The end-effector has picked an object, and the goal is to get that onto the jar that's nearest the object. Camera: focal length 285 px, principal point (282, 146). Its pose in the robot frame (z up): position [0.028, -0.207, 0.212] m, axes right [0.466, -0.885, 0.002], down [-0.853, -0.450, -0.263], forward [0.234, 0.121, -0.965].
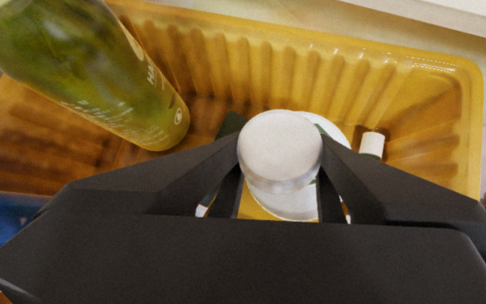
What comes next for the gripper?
Tilt the object's tail end 16 degrees down in the image, pivoting on its leading end. Move the object 11.6 mm right and 6.4 mm up in the image. Then guide it straight on.

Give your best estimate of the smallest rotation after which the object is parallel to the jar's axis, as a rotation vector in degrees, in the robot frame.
[7, -14, 0]

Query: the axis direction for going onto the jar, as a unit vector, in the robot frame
[0.00, 0.00, -1.00]

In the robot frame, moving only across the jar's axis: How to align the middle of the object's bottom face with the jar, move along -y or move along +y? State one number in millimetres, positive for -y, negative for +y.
7.3

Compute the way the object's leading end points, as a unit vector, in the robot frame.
[-0.24, -0.12, -0.96]
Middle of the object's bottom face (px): (279, 155)
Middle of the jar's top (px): (306, 149)
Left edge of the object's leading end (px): (238, 155)
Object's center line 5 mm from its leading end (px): (279, 149)
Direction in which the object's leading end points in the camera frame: [-0.01, 0.51, 0.86]
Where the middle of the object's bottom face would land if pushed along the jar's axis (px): (280, 163)
